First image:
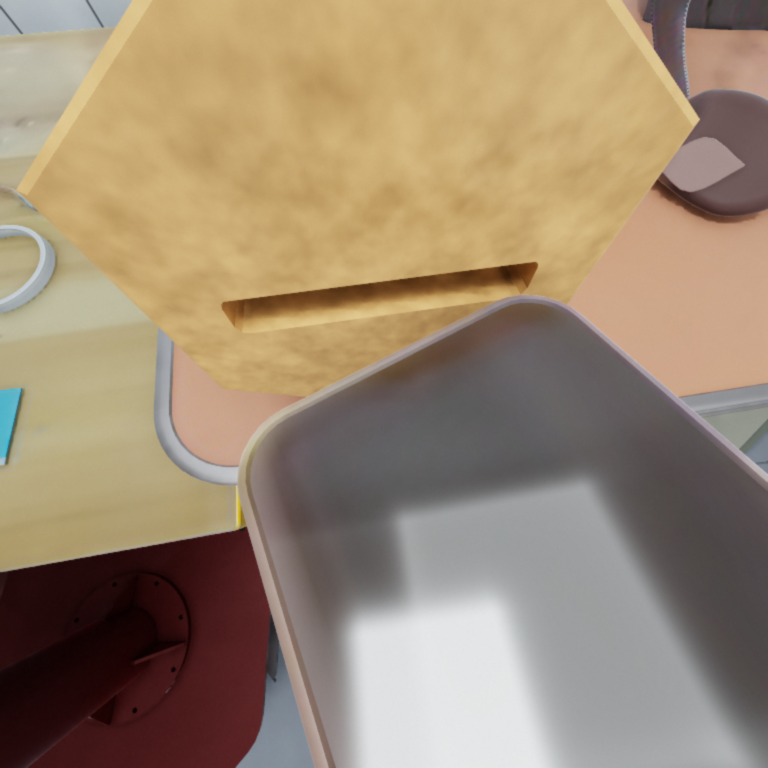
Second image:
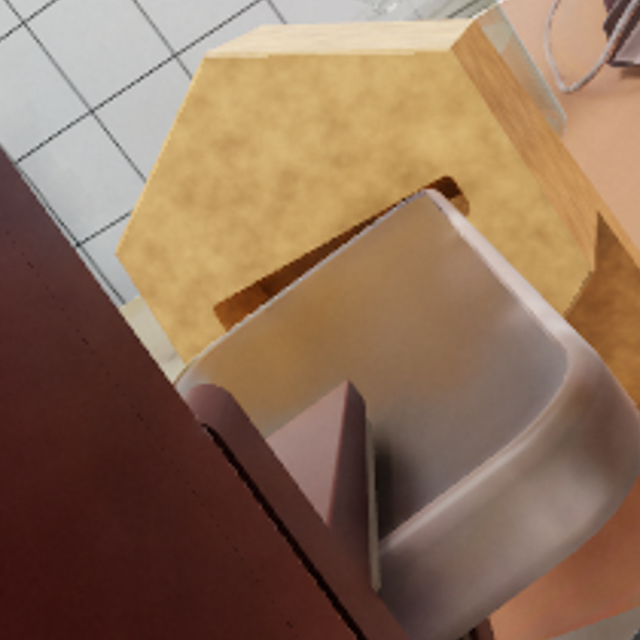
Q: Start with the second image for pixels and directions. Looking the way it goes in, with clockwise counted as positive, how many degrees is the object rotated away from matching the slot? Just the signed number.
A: -4
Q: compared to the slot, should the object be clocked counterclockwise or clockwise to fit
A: clockwise
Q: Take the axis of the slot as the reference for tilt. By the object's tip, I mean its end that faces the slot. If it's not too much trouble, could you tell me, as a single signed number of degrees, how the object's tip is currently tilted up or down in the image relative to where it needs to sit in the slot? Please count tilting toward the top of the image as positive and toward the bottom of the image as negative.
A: -11°
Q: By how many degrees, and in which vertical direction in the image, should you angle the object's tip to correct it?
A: 11° up
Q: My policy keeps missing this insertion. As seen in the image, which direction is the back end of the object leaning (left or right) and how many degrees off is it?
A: Right, 15 degrees
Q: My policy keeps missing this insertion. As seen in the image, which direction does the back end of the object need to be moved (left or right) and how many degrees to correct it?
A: Left, 15 degrees
